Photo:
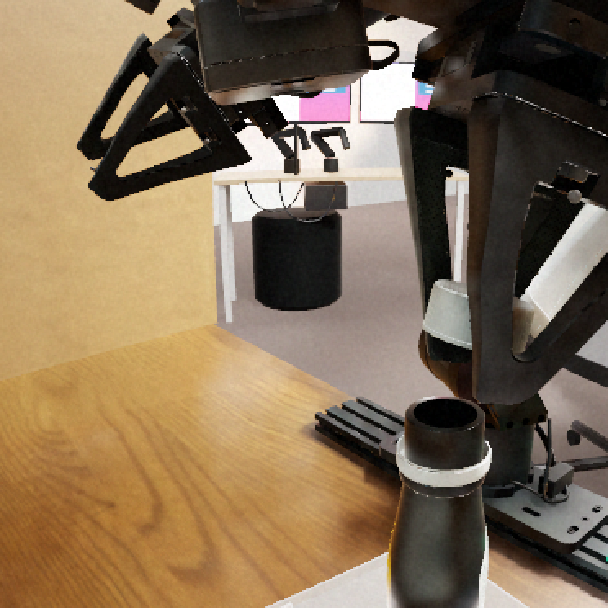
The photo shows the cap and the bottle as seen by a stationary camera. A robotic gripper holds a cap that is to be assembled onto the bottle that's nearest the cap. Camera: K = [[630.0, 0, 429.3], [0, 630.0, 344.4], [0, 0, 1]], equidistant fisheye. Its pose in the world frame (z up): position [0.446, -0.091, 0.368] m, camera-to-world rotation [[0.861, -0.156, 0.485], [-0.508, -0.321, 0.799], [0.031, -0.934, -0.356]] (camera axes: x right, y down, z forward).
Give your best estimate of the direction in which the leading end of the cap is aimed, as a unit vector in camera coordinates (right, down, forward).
[-0.24, 0.94, 0.22]
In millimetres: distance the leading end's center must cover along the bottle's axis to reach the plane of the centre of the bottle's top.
25 mm
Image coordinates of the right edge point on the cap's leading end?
(523, 352)
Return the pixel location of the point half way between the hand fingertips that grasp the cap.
(472, 382)
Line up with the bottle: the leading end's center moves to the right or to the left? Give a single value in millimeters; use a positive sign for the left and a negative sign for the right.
7
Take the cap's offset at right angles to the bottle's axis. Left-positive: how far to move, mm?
7 mm
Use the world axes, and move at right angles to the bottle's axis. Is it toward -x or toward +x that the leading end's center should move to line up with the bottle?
-x
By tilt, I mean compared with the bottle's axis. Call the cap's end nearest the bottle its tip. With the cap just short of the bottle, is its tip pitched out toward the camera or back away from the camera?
Out toward the camera
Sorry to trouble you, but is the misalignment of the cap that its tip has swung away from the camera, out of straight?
No
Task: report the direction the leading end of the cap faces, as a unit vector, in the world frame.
[-0.25, -0.01, -0.97]
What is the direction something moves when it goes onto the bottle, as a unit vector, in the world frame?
[0.00, 0.00, -1.00]
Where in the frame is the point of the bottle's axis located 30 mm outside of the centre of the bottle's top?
(449, 319)
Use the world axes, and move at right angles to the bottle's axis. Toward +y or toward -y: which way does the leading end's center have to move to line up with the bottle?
+y
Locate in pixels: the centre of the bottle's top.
(445, 412)
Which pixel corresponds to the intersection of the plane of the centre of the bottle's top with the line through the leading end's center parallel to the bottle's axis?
(468, 415)
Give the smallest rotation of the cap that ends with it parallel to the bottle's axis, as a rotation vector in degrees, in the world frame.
[0, -15, 0]
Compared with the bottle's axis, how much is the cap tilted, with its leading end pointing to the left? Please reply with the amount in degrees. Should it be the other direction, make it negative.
12
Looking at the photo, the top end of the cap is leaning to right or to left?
right
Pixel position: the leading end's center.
(473, 339)
